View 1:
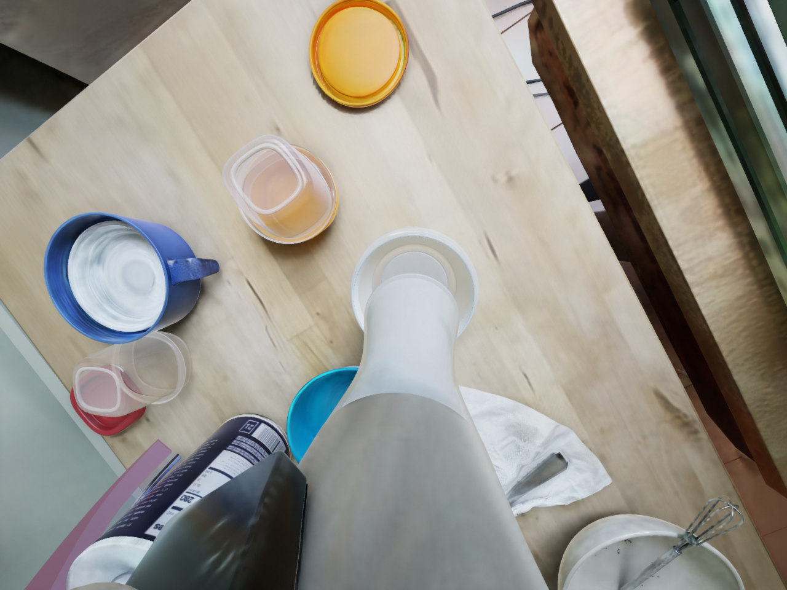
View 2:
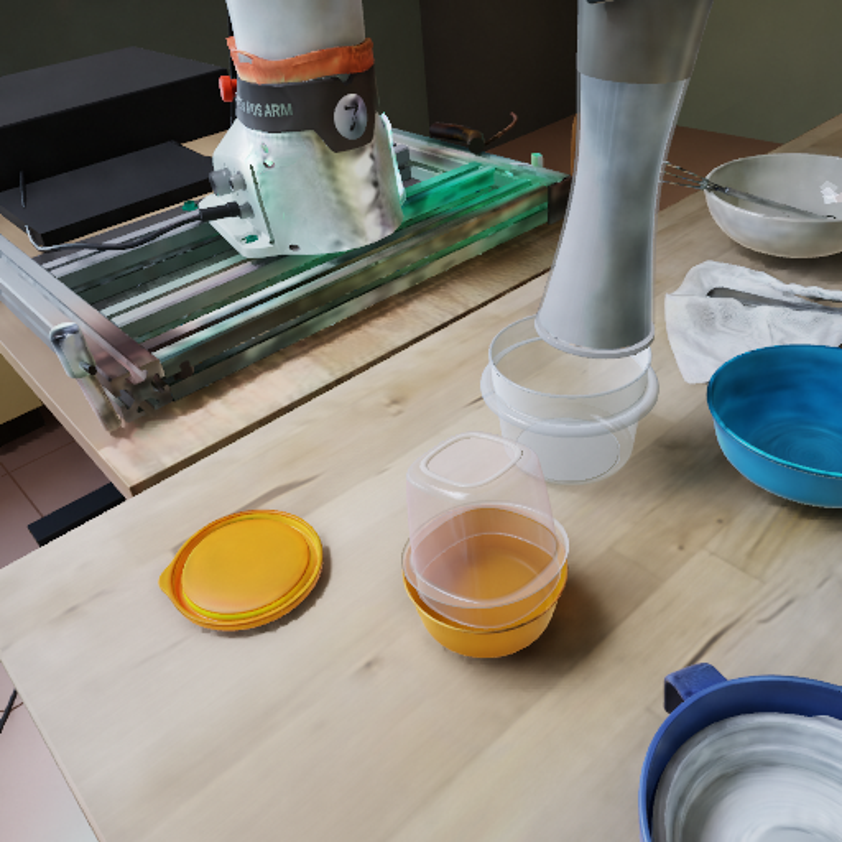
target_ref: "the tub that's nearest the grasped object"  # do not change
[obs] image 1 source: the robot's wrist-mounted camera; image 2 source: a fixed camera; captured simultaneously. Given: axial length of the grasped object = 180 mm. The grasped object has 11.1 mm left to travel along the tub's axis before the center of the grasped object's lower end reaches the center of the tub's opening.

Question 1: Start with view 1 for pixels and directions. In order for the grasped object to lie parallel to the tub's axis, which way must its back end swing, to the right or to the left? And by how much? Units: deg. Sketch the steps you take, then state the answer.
Leading end at (411, 319)
50 mm back along its center line: (408, 351)
If it were straight, that would be at (408, 342)
The difference has a component of 0.4 px to the left
At about 1.99 px/mm, that's 0.4 / 1.99 = 0.2 mm
Its back end leans asin(0.2 / 50) = 0° that way
Answer: 0 degrees
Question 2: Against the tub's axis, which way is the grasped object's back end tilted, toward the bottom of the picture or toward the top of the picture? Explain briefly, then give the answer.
Leading end at (411, 319)
50 mm back along its center line: (408, 351)
If it were straight, that would be at (408, 342)
The difference has a component of 9.0 px toward the bottom of the picture
At about 1.91 px/mm, that's 9.0 / 1.91 = 4.7 mm
Its back end leans asin(4.7 / 50) = 5° that way, so its leading end points toward the top of the picture
Answer: down
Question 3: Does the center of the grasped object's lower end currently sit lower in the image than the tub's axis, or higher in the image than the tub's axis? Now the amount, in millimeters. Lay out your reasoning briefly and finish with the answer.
Leading end at (411, 319), tub at (412, 297)
Gap along the axis ≈ 11.1 mm
Pushed straight in, it lands at (411, 315)
Its miss has a component of 18.6 px toward the bottom of the picture
Scale that way ≈ 1.42 px/mm
Offset = 18.6 / 1.42 = 13.1 mm
Answer: lower, 13.1 mm
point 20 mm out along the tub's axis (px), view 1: (412, 302)
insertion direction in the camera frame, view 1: [0.08, -0.16, 0.98]
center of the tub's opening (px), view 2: (569, 350)
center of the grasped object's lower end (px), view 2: (593, 329)
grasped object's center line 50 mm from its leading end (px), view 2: (607, 239)
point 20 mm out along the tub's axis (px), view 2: (570, 317)
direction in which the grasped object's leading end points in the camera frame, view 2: [-0.01, 0.81, 0.59]
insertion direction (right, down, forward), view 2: [0.09, 0.80, 0.60]
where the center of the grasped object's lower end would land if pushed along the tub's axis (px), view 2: (592, 347)
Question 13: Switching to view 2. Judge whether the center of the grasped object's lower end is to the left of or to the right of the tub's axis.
right
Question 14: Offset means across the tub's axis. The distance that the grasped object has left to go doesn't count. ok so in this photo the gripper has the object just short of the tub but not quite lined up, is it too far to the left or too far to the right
too far to the right
